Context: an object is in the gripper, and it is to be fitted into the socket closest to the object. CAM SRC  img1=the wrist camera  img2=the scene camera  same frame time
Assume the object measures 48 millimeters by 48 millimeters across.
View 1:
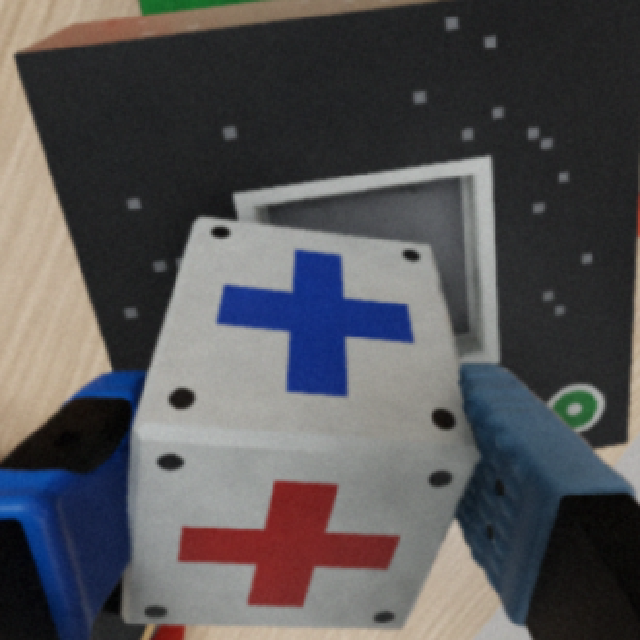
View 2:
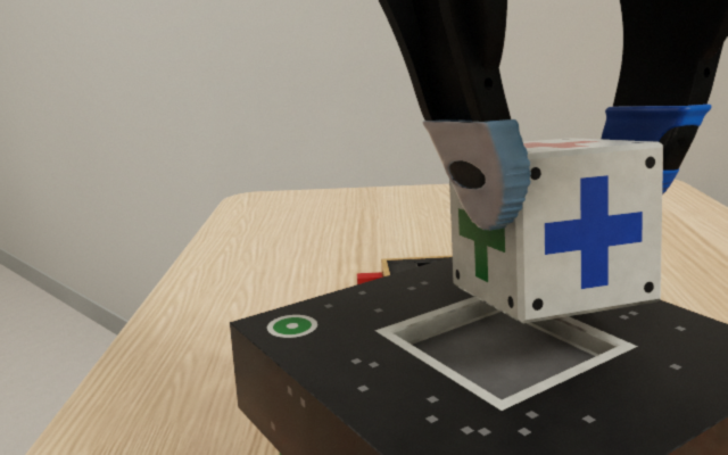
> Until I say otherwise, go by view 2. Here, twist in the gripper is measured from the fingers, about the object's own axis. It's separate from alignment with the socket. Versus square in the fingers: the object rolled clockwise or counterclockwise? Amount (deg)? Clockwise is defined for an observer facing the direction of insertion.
clockwise, 8.9°

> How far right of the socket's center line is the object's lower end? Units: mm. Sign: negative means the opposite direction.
14.5

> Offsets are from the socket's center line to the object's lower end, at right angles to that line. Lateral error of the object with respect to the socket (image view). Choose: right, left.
Right

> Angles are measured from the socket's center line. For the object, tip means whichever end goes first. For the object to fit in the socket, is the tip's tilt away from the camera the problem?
No

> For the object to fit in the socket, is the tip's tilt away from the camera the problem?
No

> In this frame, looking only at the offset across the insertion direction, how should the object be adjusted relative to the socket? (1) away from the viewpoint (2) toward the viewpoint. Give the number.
2

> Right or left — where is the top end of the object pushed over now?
It is pushed over to the left.

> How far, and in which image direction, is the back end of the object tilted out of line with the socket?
3.7° to the left

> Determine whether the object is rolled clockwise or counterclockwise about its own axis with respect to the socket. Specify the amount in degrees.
clockwise, 17.4°

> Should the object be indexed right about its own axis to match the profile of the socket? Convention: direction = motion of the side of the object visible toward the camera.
yes

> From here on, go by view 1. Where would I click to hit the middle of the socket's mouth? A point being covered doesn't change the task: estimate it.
[377, 285]

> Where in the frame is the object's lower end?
[299, 315]

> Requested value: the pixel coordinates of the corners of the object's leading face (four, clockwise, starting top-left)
[195, 211], [433, 241], [383, 399], [178, 383]

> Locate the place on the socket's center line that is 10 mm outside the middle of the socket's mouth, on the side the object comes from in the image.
[382, 310]

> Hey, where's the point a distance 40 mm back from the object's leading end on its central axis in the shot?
[292, 496]

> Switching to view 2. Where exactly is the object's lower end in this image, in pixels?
[550, 293]

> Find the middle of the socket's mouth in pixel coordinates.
[501, 338]

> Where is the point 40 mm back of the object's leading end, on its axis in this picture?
[548, 170]

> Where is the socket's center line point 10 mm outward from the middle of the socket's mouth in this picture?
[502, 309]

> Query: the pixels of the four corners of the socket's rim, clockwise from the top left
[391, 331], [501, 293], [618, 345], [501, 398]

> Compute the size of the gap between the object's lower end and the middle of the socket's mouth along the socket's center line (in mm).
11.5 mm

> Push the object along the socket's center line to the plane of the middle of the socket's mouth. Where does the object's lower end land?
[548, 326]

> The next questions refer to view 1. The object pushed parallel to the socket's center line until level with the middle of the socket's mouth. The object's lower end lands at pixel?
[299, 285]
